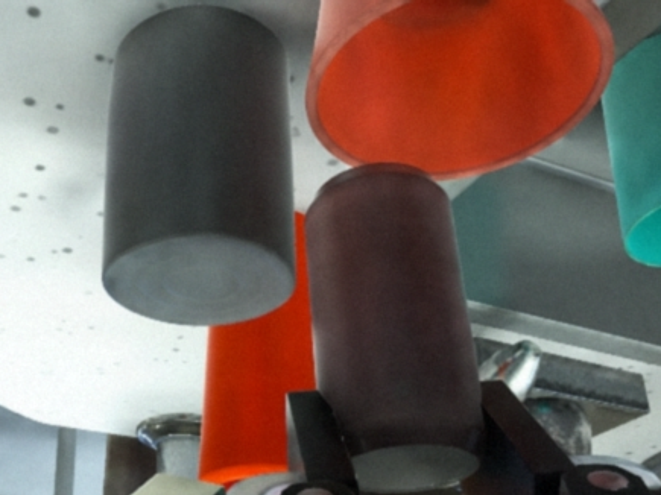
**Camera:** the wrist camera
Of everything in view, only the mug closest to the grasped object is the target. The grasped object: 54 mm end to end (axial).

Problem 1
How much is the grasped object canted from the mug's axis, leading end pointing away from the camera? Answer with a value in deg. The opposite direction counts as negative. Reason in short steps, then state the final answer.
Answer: If it were straight, the grasped object would be seen about 56° from end-on
It's seen about 55° from end-on
Its rear end leans 56 - 55 = 1° closer to the camera, so its leading end points farther from the camera
Final answer: +1

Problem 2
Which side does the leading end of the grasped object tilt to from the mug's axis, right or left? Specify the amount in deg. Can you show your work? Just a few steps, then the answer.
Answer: Leading end at (374, 201)
50 mm back along its center line: (403, 446)
If it were straight, that would be at (397, 449)
The difference has a component of 6.5 px right
At about 6.08 px/mm, that's 6.5 / 6.08 = 1.1 mm
Its rear end leans asin(1.1 / 50) = 1° that way, so its leading end points left
Final answer: left, 1°
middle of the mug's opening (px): (455, 94)
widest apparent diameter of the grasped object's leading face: 133 px
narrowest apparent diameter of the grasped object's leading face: 76 px
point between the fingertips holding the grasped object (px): (392, 428)
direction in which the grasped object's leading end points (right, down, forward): [-0.02, -0.90, 0.44]
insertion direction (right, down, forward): [0.00, -0.91, 0.42]
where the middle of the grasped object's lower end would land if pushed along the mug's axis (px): (366, 110)
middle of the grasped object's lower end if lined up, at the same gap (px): (468, 186)
